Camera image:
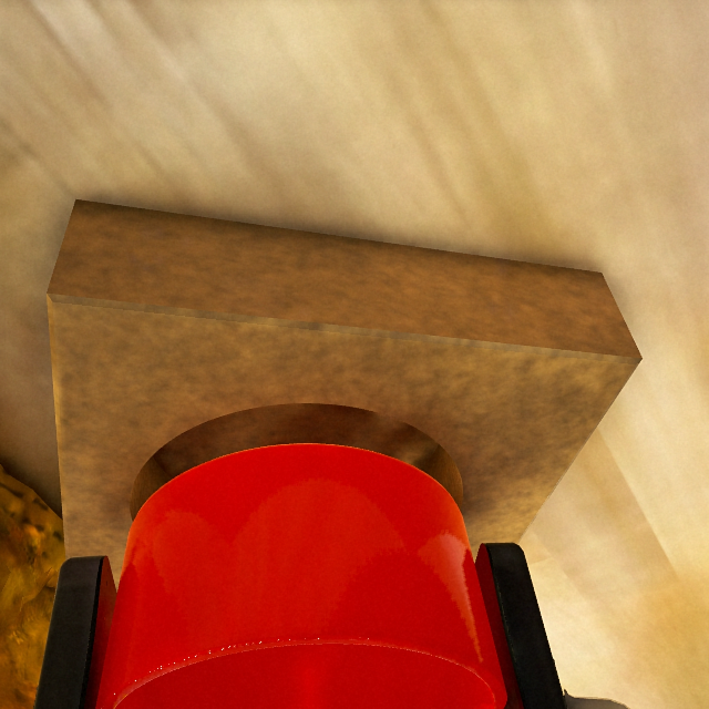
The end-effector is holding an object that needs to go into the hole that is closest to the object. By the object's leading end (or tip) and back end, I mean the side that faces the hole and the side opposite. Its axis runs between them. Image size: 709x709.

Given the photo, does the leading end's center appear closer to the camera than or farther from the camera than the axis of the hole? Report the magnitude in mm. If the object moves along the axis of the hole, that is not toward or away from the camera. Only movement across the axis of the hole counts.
0.1 mm closer
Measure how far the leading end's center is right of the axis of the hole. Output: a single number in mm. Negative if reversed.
-0.3
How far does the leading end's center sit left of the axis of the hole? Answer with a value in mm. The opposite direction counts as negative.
0.3
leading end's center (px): [299, 541]
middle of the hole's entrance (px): [299, 512]
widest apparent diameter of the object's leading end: 331 px
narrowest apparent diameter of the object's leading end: 179 px
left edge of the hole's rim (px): [132, 520]
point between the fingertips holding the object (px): [297, 557]
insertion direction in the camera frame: [-0.08, -0.71, 0.70]
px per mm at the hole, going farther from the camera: 3.0
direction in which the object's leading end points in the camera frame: [-0.08, -0.70, 0.71]
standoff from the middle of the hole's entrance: 6.3 mm
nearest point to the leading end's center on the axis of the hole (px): [300, 541]
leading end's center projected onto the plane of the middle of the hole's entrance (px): [298, 512]
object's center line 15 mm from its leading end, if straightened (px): [301, 618]
